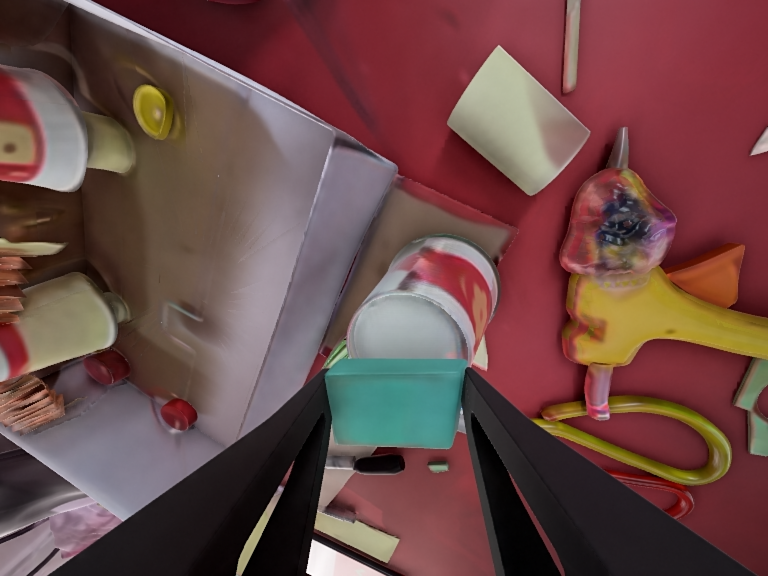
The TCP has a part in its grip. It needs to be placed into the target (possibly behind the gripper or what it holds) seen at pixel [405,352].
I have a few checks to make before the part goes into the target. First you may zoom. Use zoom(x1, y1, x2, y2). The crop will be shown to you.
zoom(200, 220, 510, 530)
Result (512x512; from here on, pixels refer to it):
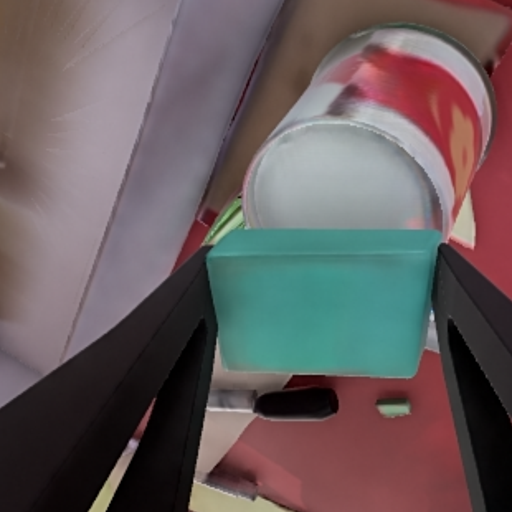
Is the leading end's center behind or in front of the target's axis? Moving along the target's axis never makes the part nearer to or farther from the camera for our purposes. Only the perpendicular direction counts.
Behind
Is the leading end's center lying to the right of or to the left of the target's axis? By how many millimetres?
Right, 4 mm
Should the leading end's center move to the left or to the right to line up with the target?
Left
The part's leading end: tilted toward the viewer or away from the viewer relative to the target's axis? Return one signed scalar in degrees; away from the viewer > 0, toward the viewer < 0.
-5
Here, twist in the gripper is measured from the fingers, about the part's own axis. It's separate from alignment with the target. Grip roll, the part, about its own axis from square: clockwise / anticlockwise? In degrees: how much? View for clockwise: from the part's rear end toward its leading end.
Clockwise, 1°
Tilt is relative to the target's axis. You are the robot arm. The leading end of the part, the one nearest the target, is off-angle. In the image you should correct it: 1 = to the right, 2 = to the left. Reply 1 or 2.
1
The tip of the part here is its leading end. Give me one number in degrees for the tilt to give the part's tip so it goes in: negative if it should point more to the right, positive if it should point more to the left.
-16°
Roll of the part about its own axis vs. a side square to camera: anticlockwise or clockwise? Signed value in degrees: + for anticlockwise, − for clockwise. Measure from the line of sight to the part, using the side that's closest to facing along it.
-1
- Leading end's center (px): x=332, y=292
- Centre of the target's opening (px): x=339, y=219
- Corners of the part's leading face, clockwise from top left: x=223, y=225, x=443, y=227, x=424, y=348, x=241, y=345
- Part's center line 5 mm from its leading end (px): x=332, y=310
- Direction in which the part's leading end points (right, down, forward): [0.04, -0.49, 0.87]
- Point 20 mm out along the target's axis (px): x=319, y=270
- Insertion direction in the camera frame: [0.28, -0.34, 0.90]
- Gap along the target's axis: 13 mm
